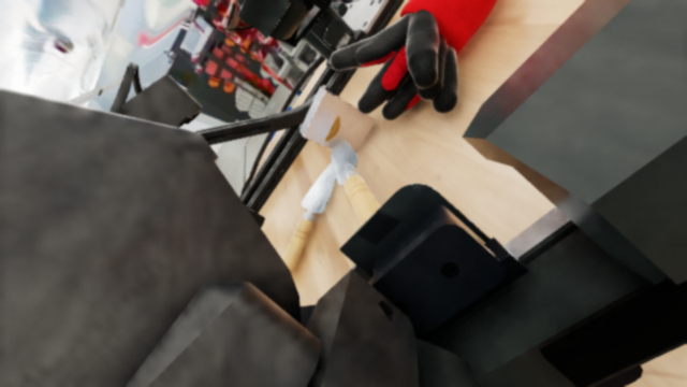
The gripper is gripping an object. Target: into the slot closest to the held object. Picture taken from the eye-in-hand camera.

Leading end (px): x=333, y=141
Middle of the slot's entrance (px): x=334, y=130
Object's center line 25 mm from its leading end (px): x=339, y=151
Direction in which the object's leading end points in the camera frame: [-0.25, -0.58, 0.78]
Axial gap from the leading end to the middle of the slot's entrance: 2.0 mm
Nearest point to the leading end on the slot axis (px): x=335, y=130
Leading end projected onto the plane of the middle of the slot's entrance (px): x=333, y=141
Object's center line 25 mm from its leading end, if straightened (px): x=341, y=151

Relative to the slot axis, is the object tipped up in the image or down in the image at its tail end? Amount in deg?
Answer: 0°

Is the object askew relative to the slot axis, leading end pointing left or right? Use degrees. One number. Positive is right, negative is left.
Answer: +4

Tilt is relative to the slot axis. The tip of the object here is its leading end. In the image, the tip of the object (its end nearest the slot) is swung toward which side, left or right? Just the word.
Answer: right

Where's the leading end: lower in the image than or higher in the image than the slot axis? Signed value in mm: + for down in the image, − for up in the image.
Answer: +12.0
